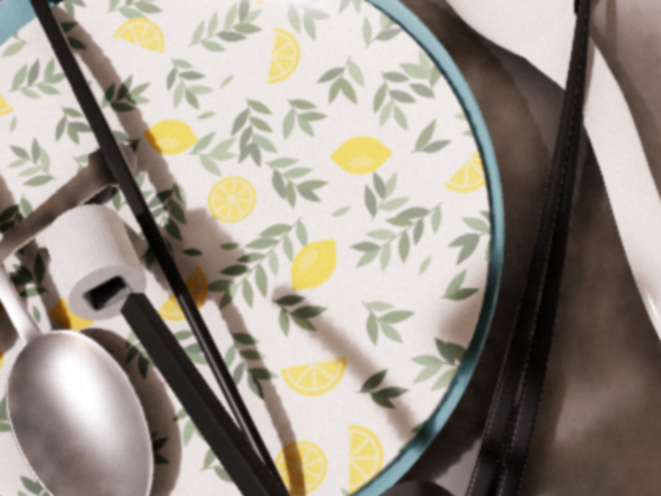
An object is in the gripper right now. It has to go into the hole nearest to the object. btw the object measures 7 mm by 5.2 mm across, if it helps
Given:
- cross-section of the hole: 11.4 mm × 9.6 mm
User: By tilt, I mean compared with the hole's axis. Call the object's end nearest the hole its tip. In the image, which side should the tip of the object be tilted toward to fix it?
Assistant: Right

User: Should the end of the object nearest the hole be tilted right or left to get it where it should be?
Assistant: right

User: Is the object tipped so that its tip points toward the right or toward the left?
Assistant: Its tip points toward the left.

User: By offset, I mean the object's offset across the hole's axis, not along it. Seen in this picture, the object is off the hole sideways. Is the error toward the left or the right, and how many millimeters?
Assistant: Toward the right, 5.1 mm

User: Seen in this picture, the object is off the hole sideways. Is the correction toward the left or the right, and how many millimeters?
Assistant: Toward the left, 5.1 mm

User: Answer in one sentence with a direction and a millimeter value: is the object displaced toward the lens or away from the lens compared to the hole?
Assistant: It is displaced 9.7 mm toward the lens.

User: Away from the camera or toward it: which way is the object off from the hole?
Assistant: toward

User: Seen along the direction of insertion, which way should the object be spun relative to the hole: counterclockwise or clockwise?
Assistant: It should be spun clockwise.

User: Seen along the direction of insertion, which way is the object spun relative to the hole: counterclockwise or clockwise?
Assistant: It's spun counterclockwise.

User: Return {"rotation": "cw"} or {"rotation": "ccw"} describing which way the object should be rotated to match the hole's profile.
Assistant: {"rotation": "cw"}
